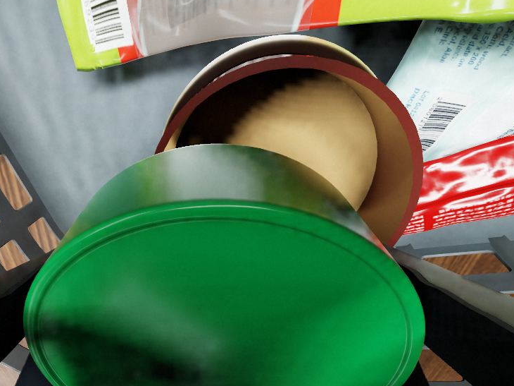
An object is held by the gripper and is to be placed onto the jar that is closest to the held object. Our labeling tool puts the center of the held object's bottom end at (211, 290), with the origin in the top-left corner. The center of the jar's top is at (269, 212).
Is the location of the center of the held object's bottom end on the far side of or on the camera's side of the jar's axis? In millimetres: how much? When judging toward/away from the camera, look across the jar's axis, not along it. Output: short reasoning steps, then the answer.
Leading end at (211, 290), jar at (269, 212)
Gap along the axis ≈ 12.8 mm
Pushed straight on, it lands at (216, 258)
Its miss has a component of 47.5 px away from the camera
Scale that way ≈ 3.41 px/mm
Offset = 47.5 / 3.41 = 13.9 mm
So: 13.9 mm to the far side

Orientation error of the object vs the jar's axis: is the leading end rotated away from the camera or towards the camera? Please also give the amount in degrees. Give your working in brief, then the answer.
If it were straight, the object would be seen about 43° from end-on
It's seen about 43° from end-on
Its tail end leans 43 - 43 = 0°
So: 0°

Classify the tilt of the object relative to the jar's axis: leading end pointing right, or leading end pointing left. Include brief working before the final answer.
Leading end at (211, 290)
20 mm back along its center line: (211, 368)
If it were straight, that would be at (199, 366)
The difference has a component of 11.7 px right
At about 5.62 px/mm, that's 11.7 / 5.62 = 2.1 mm
Its tail end leans asin(2.1 / 20) = 6° that way, so its leading end points left
So: Left
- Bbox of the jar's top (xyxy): [148, 54, 422, 304]
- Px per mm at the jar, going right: 4.5
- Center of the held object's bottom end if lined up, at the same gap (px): (273, 242)
